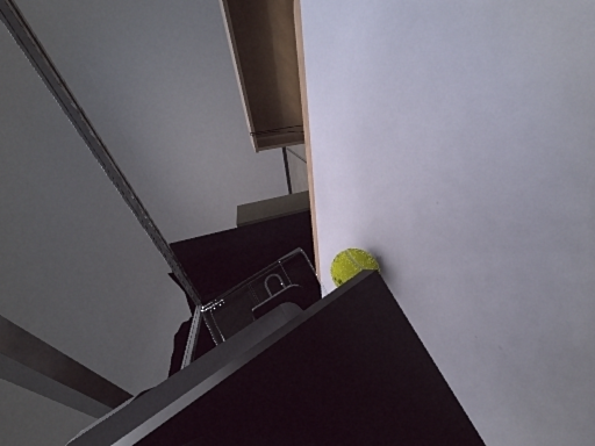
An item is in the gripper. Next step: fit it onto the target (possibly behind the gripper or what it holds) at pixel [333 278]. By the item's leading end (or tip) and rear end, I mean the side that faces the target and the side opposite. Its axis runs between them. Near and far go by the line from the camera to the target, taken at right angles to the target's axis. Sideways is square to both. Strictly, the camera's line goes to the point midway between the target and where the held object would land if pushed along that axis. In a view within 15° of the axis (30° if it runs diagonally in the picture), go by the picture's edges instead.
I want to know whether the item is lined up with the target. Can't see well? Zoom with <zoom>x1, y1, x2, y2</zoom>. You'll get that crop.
<zoom>170, 160, 440, 430</zoom>
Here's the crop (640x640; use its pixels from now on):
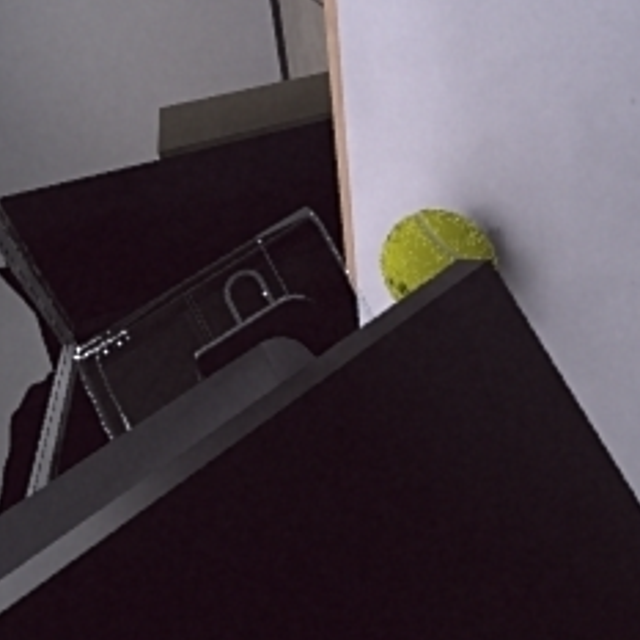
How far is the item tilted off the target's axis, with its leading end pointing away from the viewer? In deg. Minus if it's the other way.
0
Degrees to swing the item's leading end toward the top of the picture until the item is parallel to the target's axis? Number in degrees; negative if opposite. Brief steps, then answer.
Leading end at (311, 303)
50 mm back along its center line: (232, 354)
If it were straight, that would be at (224, 330)
The difference has a component of 25.5 px toward the bottom of the picture
At about 2.0 px/mm, that's 25.5 / 2.0 = 12.8 mm
Its rear end leans asin(12.8 / 50) = 15° that way, so its leading end points toward the top of the picture
Answer: -15
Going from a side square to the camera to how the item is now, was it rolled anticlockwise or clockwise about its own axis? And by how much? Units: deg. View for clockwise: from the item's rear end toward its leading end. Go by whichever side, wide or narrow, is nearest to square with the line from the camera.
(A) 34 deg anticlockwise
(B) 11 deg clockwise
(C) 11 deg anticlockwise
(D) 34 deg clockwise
B
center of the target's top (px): (387, 279)
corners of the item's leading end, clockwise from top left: (256, 235), (311, 202), (495, 528), (312, 338)
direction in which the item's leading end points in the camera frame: [0.85, -0.46, 0.26]
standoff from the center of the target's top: 47.4 mm
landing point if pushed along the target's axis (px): (389, 278)
